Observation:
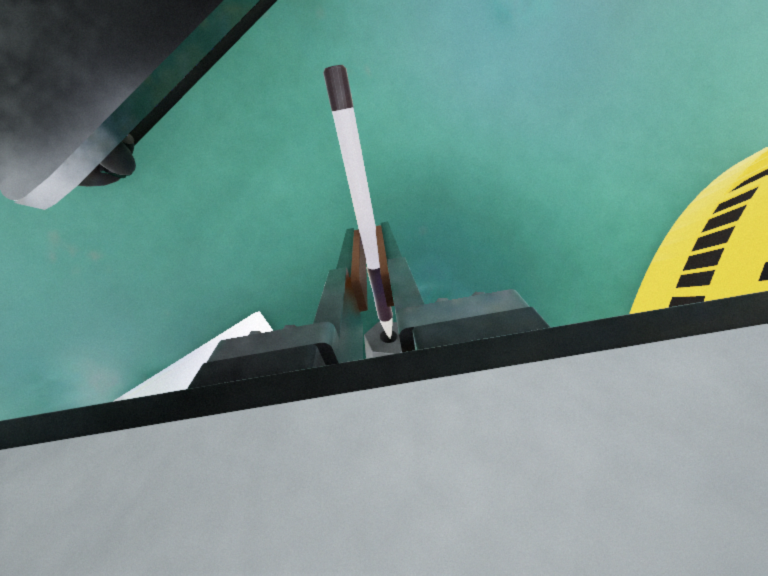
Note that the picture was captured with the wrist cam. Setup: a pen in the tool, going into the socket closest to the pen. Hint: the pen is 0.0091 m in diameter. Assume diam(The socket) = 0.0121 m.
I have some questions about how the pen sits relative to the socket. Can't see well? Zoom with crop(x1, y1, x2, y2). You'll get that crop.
crop(340, 270, 440, 370)
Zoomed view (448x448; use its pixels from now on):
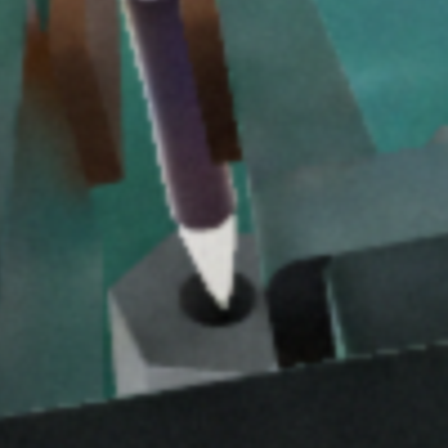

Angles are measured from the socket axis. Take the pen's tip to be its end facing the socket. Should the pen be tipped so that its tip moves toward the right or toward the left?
Its tip should move toward the left.

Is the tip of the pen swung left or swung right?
It's swung right.

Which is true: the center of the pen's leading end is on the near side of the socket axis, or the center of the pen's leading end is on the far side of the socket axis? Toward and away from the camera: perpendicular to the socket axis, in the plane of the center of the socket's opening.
Near side

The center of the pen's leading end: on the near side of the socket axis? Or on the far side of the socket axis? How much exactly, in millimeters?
Near side, 3.6 mm

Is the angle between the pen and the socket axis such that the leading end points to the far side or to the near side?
Far side

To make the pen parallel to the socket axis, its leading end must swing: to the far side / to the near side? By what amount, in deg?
Near side, 2°
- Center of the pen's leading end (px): (224, 309)
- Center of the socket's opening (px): (217, 297)
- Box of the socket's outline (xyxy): [177, 268, 257, 327]
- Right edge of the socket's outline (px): (258, 296)
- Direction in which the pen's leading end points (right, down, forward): [0.15, 0.79, 0.59]
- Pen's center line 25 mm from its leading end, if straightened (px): (224, 178)
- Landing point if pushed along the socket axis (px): (224, 314)
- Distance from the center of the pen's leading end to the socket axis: 3.7 mm
